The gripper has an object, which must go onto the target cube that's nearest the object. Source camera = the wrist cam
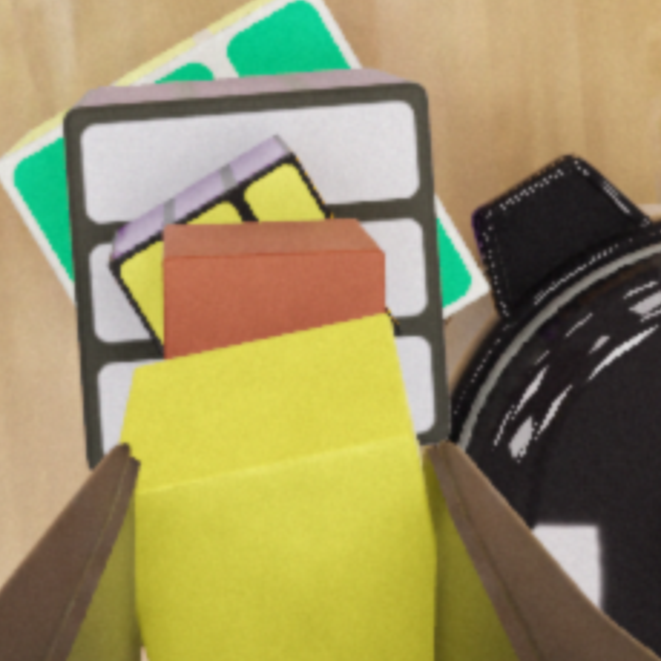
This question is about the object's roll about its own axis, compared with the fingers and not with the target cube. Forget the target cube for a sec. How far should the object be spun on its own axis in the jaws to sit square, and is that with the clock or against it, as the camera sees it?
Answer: 13 degrees with the clock
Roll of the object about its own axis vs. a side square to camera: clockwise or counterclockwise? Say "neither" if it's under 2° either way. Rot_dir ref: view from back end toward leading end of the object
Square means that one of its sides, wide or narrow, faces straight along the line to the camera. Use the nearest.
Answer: counterclockwise
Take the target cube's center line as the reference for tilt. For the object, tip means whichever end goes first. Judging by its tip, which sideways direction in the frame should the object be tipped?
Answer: Left
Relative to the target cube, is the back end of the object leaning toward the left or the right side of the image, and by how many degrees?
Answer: Toward the left side, 4 degrees
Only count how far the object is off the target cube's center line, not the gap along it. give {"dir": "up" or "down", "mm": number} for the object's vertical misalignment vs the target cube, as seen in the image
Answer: {"dir": "down", "mm": 3.4}
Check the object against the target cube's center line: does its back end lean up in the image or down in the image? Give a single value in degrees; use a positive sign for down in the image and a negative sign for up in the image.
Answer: 11
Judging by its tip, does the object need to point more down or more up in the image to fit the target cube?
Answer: down
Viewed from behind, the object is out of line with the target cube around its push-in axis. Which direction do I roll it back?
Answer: Clockwise
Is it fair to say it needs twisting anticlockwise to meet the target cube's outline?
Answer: No
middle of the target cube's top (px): (277, 366)
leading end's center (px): (288, 456)
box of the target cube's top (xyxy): [160, 248, 392, 485]
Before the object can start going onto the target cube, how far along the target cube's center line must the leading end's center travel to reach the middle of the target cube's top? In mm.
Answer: Can't tell exactly when looking along the axis: roughly 7 to 25 mm. A look from the side would help.
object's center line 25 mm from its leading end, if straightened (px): (312, 549)
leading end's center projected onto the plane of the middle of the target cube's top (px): (273, 396)
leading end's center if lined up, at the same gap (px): (292, 421)
